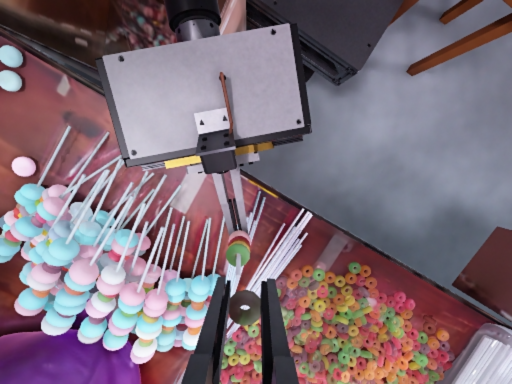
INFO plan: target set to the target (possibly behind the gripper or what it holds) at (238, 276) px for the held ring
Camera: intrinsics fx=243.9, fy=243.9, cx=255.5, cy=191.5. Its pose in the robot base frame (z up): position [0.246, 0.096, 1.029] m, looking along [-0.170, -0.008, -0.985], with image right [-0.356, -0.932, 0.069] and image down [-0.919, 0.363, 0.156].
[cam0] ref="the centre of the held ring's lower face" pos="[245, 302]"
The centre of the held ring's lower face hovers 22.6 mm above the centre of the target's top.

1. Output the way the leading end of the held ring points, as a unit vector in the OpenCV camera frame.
[-0.01, -0.18, 0.98]
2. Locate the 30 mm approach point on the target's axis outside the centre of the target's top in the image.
[237, 306]
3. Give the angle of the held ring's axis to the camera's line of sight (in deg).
35
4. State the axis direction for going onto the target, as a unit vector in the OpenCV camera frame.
[-0.07, -0.16, 0.99]
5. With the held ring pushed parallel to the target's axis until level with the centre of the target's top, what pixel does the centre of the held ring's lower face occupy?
[244, 281]
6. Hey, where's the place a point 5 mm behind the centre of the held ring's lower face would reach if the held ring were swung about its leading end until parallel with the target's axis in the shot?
[245, 308]
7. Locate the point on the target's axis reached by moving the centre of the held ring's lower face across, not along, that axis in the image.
[237, 298]
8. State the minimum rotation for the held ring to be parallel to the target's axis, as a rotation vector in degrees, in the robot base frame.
[3, 0, 0]
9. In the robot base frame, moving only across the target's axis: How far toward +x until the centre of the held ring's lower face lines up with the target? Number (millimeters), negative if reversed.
+4.2
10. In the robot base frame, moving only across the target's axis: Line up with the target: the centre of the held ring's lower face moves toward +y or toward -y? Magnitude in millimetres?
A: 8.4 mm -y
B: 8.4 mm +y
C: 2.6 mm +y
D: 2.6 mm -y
C
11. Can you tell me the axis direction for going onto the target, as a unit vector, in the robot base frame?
[0.00, 0.00, -1.00]
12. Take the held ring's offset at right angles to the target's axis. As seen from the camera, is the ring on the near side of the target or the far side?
far
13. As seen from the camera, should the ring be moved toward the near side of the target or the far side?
near
